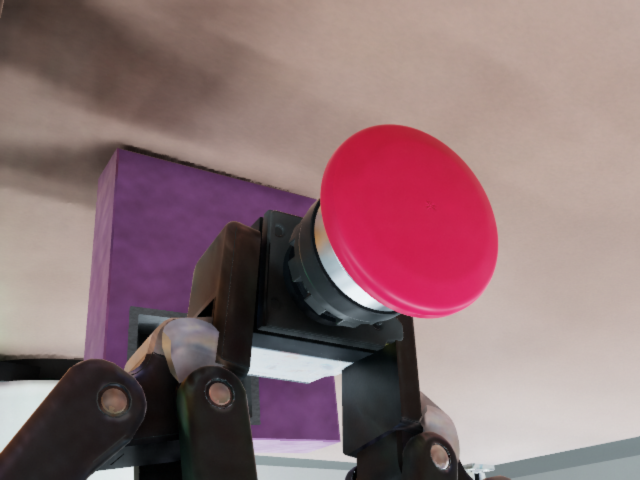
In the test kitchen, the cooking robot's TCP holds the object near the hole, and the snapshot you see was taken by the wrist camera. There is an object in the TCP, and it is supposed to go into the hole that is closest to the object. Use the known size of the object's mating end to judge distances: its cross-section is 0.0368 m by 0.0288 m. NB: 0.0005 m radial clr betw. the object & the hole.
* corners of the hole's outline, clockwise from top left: [138, 313], [248, 327], [252, 417], [134, 412]
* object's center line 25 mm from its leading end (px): [296, 299]
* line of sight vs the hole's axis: 28°
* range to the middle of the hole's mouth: 20.7 cm
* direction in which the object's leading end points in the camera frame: [-0.48, 0.38, 0.79]
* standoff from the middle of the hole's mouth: 30.6 mm
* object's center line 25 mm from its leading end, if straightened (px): [303, 295]
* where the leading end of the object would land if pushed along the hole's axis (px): [210, 357]
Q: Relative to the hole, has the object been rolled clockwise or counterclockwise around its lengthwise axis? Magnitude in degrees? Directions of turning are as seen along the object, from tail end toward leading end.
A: 5° clockwise
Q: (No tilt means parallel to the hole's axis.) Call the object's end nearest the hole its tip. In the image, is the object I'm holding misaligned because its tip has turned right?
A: Yes
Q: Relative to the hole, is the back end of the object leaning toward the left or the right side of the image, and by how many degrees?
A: Toward the left side, 4 degrees
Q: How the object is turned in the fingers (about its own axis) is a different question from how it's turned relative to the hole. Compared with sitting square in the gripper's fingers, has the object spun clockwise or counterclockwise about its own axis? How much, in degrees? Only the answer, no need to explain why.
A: 8° counterclockwise
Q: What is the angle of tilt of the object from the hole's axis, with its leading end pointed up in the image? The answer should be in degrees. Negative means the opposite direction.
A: +4
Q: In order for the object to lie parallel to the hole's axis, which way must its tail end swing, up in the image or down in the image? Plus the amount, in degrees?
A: 4° up
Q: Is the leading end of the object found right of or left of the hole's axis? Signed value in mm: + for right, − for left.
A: +4.5
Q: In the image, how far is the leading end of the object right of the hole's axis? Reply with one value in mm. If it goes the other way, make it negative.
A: +4.5
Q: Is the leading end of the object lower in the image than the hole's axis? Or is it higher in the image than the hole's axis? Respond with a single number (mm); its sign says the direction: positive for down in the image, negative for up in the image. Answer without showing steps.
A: -3.7
